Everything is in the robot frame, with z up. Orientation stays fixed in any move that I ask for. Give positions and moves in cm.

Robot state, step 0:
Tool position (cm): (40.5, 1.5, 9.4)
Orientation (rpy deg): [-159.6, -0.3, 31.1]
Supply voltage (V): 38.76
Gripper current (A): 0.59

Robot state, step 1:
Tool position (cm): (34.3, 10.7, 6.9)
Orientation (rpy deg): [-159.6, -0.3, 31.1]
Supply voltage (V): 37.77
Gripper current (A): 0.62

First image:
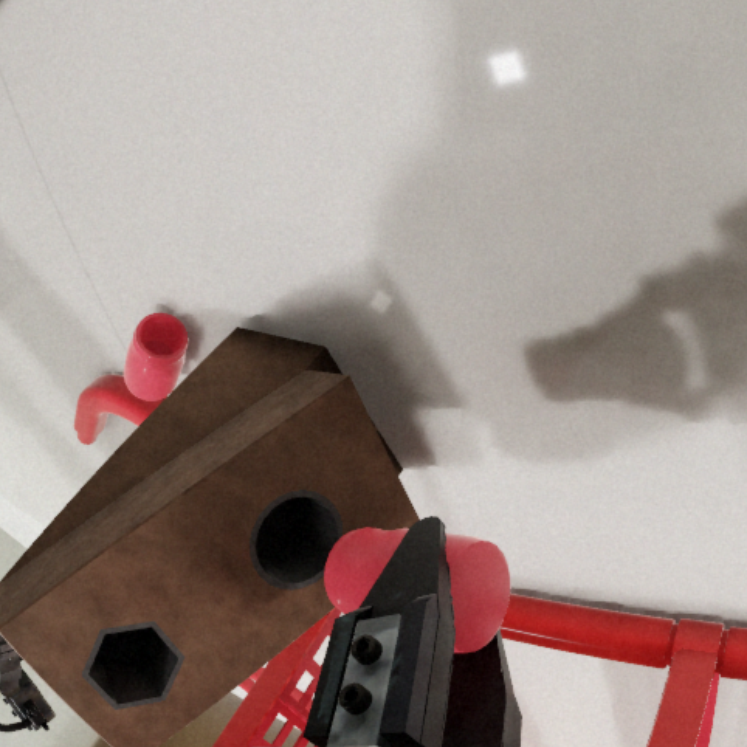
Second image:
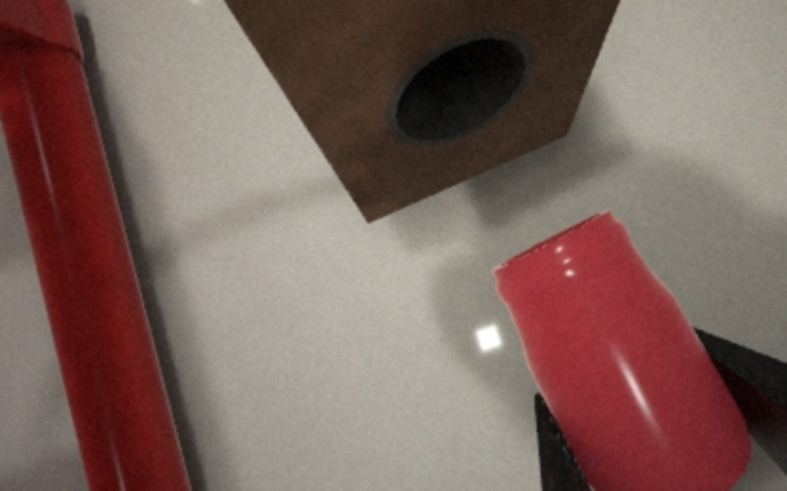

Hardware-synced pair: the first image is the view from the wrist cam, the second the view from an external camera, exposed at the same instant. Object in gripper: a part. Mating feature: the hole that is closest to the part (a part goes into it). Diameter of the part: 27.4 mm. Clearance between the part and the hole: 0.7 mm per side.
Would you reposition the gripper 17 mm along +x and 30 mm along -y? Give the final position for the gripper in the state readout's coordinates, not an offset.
(36.0, 7.7, 6.9)
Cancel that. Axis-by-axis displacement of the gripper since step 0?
(-6.2, 9.2, -2.5)
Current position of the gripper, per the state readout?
(34.3, 10.7, 6.9)
